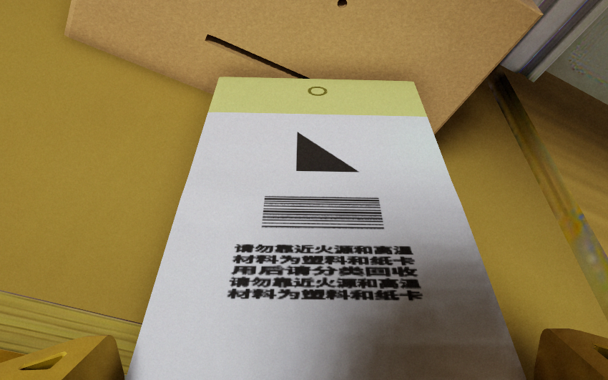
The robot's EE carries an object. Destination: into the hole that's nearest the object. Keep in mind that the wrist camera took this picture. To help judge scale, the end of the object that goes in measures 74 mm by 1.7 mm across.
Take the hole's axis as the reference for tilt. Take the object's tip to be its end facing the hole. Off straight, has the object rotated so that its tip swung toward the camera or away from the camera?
Away from the camera
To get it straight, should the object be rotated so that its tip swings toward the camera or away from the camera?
Toward the camera
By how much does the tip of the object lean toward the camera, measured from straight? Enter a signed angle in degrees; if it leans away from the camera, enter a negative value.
-5°
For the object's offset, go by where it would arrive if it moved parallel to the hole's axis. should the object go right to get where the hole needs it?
no
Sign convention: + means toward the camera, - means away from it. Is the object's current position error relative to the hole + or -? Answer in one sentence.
The error is +.
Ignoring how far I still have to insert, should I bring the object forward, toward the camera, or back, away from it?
I should bring it back.
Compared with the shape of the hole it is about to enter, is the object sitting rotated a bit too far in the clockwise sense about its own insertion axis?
No
